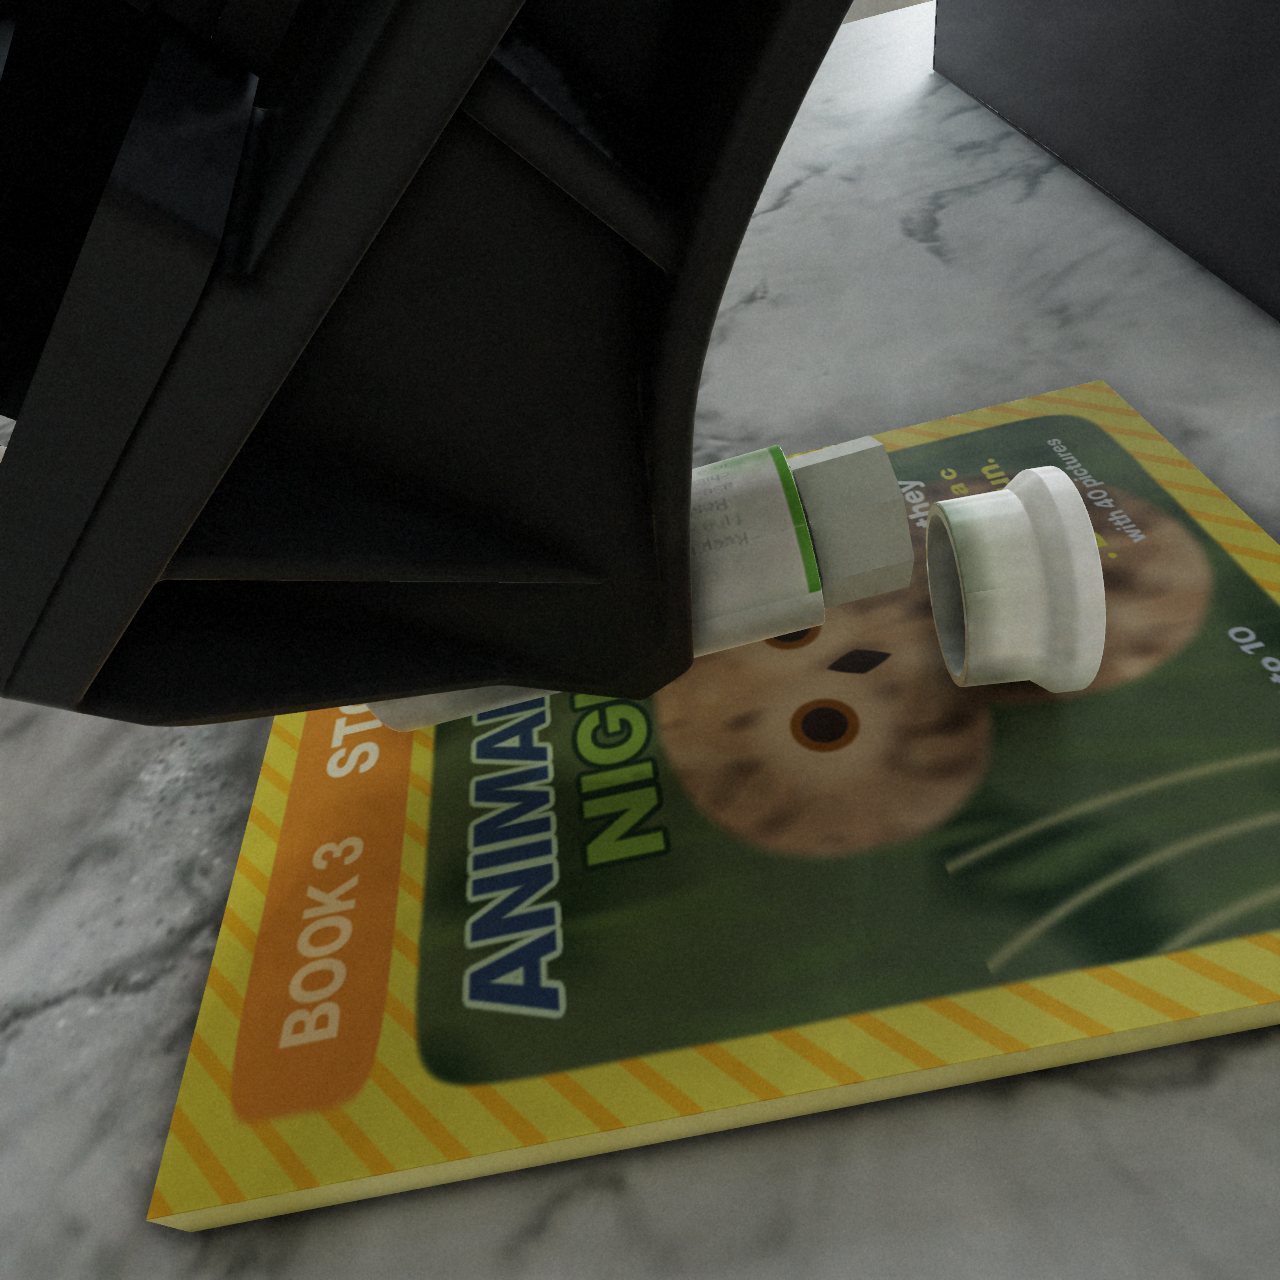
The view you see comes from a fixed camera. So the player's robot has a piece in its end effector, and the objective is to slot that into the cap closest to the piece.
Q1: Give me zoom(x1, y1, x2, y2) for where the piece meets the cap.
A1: zoom(480, 300, 1120, 940)
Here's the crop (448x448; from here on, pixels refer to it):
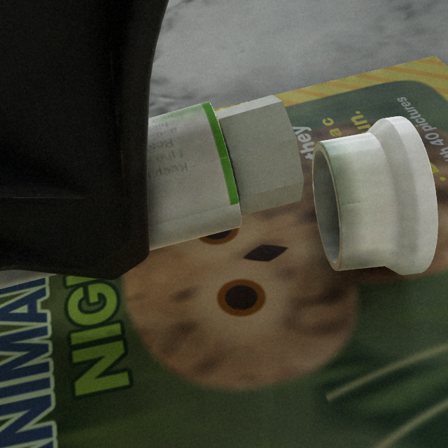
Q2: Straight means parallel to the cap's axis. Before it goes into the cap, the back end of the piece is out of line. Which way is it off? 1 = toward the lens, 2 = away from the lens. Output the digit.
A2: 1
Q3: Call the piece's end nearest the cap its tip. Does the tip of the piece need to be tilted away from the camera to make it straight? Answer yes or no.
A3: no
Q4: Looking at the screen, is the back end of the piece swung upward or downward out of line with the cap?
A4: downward
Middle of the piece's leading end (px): (286, 147)
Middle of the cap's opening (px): (325, 206)
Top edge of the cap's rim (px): (318, 149)
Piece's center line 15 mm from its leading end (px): (219, 165)
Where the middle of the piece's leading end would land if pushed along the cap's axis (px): (318, 142)
